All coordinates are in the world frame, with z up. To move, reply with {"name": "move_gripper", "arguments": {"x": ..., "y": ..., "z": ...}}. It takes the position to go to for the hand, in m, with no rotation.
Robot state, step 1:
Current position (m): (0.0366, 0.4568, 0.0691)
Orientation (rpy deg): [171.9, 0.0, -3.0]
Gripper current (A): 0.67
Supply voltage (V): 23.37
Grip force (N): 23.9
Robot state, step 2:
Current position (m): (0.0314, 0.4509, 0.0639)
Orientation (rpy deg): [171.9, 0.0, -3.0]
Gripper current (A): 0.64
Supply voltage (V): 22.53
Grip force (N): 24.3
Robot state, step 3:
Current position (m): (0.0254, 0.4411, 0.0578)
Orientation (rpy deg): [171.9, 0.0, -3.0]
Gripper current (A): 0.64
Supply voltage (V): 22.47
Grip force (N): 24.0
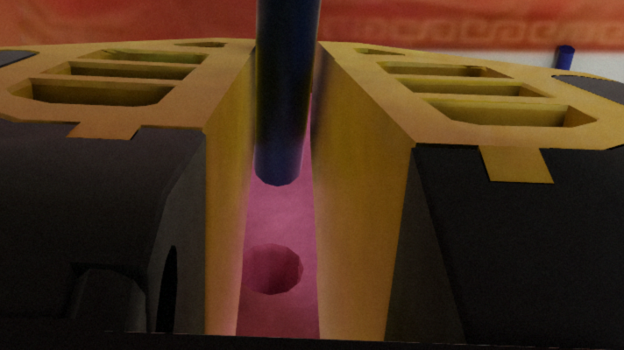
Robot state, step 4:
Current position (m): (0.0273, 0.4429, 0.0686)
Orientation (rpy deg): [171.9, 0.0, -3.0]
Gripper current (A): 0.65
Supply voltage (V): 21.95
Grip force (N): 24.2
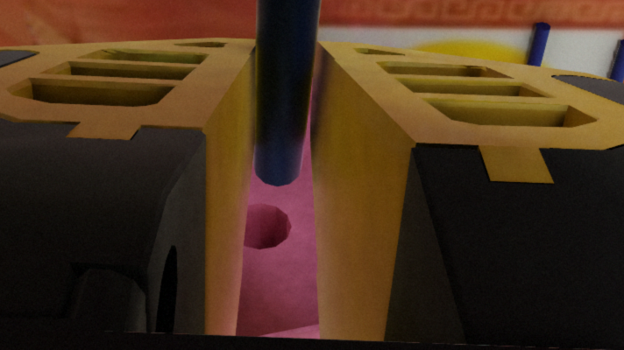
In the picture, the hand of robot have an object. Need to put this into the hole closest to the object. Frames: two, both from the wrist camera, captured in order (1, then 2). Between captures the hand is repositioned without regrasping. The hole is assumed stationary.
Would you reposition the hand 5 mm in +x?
{"name": "move_gripper", "arguments": {"x": 0.0323, "y": 0.4429, "z": 0.0686}}

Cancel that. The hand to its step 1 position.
{"name": "move_gripper", "arguments": {"x": 0.0366, "y": 0.4568, "z": 0.0691}}

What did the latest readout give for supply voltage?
21.95 V
